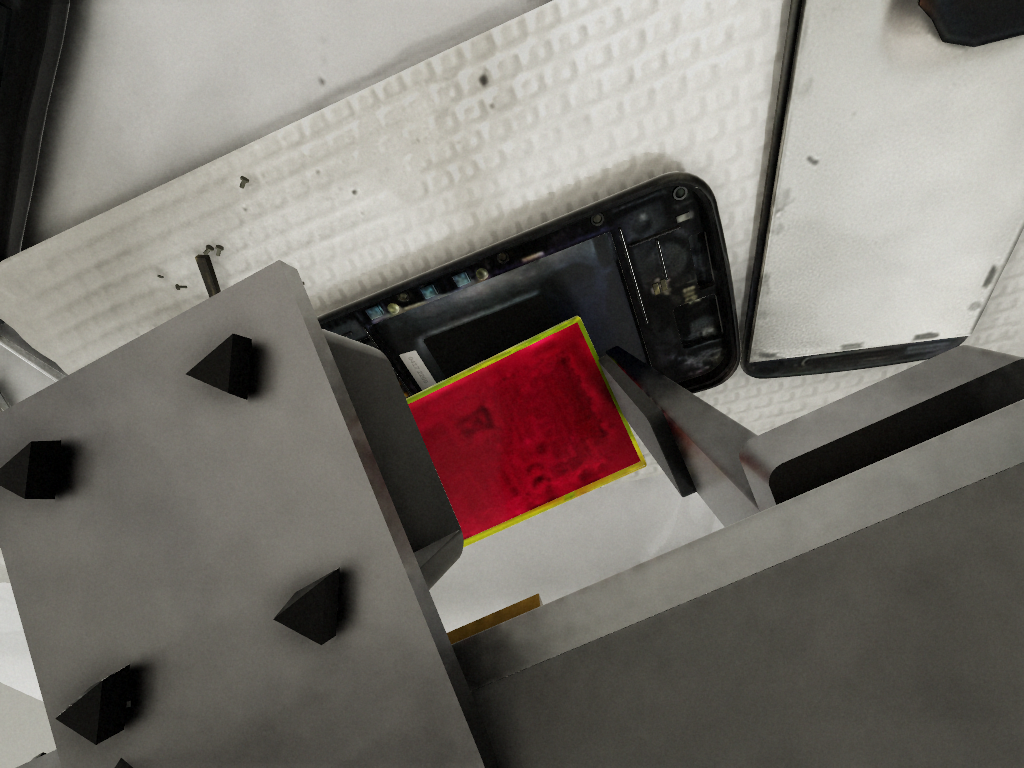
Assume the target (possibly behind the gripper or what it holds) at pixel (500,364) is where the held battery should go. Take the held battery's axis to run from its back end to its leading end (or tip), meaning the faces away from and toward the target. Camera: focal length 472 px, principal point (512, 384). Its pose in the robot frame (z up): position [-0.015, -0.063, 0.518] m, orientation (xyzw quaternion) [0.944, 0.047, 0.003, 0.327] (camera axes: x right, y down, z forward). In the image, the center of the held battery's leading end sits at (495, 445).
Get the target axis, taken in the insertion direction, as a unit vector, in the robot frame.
[0.00, 0.00, -1.00]
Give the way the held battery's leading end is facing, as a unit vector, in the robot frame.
[0.00, -0.39, -0.92]
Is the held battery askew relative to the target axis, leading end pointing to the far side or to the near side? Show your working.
If it were straight, the held battery would be seen about 46° from end-on
It's seen about 22° from end-on
Its back end leans 46 - 22 = 24° to the near side, so its leading end points to the far side
Final answer: Far side
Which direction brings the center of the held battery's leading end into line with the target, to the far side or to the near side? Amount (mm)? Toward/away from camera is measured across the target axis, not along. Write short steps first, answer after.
Leading end at (495, 445), target at (500, 364)
Gap along the axis ≈ 21.1 mm
Pushed straight in, it lands at (498, 399)
Its miss has a component of 35.4 px to the far side
Scale that way ≈ 2.42 px/mm
Offset = 35.4 / 2.42 = 14.6 mm
Final answer: Near side, 14.6 mm
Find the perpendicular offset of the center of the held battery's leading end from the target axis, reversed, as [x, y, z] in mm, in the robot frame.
[-0.3, 14.6, 0.0]
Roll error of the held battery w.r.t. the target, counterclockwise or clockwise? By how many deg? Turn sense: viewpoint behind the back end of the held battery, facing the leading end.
Counterclockwise, 3°
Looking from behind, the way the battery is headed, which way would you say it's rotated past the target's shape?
Counterclockwise.
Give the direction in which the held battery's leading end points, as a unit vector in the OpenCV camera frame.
[-0.01, -0.26, 0.97]
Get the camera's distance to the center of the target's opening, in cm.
14.9 cm
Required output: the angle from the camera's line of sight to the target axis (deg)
36°
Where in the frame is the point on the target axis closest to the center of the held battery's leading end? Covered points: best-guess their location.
(497, 408)
